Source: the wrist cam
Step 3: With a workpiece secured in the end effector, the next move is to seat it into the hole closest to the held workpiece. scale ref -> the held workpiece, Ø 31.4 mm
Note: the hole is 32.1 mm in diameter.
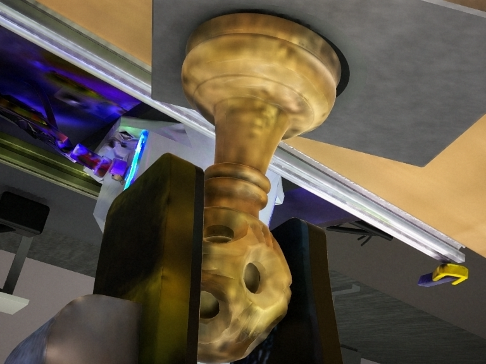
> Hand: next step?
Move the workpiece 2 mm to the right and 2 mm away from the viewer. Then slide it straight in.
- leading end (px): (263, 63)
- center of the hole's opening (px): (271, 68)
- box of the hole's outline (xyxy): [195, 16, 349, 110]
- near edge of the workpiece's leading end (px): (273, 12)
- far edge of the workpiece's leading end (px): (254, 103)
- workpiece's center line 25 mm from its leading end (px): (239, 174)
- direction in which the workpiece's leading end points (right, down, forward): [0.19, -0.90, 0.39]
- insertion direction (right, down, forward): [0.20, -0.90, 0.38]
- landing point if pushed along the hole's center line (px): (263, 60)
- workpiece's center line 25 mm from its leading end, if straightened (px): (238, 175)
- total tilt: 1°
